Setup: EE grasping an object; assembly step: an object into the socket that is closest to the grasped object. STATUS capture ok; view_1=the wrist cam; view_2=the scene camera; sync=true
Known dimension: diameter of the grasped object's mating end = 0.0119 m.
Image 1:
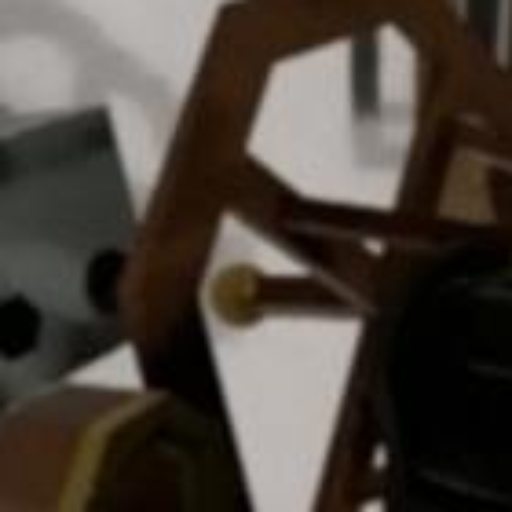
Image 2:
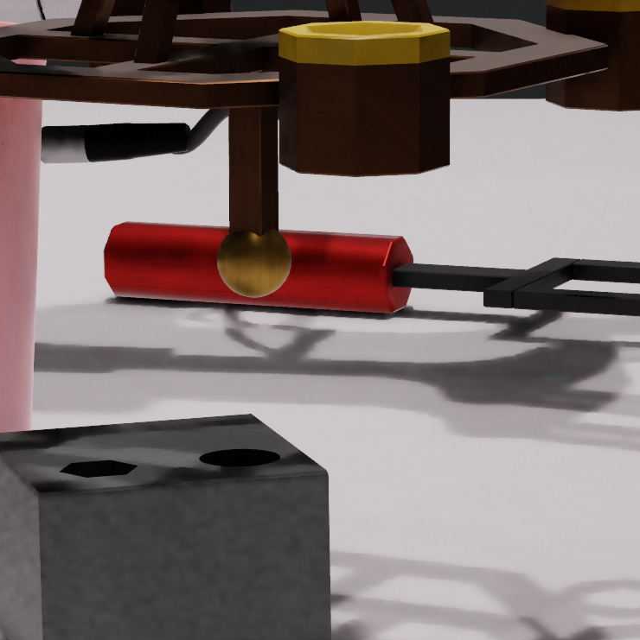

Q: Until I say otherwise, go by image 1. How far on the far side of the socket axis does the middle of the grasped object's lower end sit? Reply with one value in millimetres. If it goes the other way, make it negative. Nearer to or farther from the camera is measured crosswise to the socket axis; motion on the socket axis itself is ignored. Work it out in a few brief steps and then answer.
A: Image 1: leading end at (218, 294), socket at (110, 281)
Image 2: leading end at (254, 297), socket at (239, 457)
Let g be the gap along the axis, d the offset away from image 1's camera, and s the offset downward in image 1
s ≈ 1.5 mm
In image 1 it looks 19.6 mm out along the axis: 0.64 g + 0.77 d = 19.6
In image 2 it looks 25.8 mm out along the axis: 0.98 g - 0.03 d - 0.21 s = 25.8
Solving: g = 26.7 mm, d = 3.2 mm
=> 3.2
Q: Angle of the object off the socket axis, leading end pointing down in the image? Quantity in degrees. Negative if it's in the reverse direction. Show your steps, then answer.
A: Leading end at (218, 294)
30 mm back along its center line: (347, 298)
If it were straight, that would be at (346, 301)
The difference has a component of 3.8 px up in the image
At about 6.05 px/mm, that's 3.8 / 6.05 = 0.6 mm
Its tail end leans asin(0.6 / 30) = 1° that way, so its leading end points down in the image
=> 1
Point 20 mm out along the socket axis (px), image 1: (179, 284)
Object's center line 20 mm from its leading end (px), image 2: (253, 173)
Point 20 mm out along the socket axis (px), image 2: (237, 337)
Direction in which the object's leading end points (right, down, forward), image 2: [0.01, 0.98, 0.19]
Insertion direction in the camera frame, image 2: [0.03, 0.98, 0.21]
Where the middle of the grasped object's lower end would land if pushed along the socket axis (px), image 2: (257, 459)
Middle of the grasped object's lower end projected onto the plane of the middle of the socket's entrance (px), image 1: (122, 289)
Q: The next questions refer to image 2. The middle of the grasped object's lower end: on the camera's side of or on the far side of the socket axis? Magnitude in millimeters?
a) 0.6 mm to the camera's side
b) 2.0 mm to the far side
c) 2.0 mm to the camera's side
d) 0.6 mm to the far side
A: c
